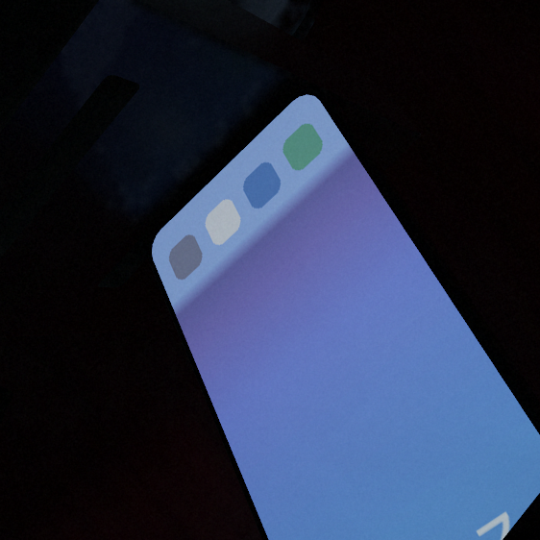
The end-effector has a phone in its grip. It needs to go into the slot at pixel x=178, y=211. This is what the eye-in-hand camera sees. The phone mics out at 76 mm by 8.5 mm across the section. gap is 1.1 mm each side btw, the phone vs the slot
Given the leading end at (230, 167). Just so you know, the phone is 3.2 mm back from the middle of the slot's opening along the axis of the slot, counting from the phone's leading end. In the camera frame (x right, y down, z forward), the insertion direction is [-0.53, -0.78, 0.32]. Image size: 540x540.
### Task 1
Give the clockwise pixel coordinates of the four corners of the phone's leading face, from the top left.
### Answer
(148, 234), (301, 84), (317, 96), (167, 241)
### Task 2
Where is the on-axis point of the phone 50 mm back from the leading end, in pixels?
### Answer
(296, 293)
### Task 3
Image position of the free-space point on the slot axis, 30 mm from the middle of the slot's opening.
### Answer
(224, 285)
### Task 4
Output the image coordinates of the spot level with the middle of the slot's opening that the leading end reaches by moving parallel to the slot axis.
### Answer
(225, 159)
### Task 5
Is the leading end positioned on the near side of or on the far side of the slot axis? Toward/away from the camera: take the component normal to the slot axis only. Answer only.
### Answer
Near side
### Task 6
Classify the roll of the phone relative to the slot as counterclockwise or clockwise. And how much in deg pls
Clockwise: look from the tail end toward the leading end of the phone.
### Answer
Clockwise, 4.7°
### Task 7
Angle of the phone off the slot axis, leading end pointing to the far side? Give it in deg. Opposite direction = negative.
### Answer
10.6
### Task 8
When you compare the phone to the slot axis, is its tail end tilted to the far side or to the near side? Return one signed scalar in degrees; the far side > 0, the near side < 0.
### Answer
-10.6
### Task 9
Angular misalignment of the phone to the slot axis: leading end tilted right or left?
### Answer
Right
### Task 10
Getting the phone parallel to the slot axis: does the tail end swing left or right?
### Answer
Right
